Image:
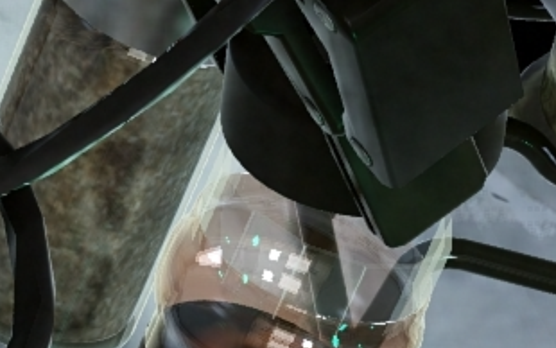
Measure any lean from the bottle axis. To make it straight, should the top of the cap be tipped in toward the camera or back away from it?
It should be tipped 13 degrees back away from the camera.

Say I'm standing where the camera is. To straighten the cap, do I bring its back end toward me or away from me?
Away

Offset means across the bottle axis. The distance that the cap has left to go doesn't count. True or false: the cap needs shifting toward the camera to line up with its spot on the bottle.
True

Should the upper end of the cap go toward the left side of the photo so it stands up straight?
No

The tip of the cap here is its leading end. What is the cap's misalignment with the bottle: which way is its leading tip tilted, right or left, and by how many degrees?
Right, 13 degrees

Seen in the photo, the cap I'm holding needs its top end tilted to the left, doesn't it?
No
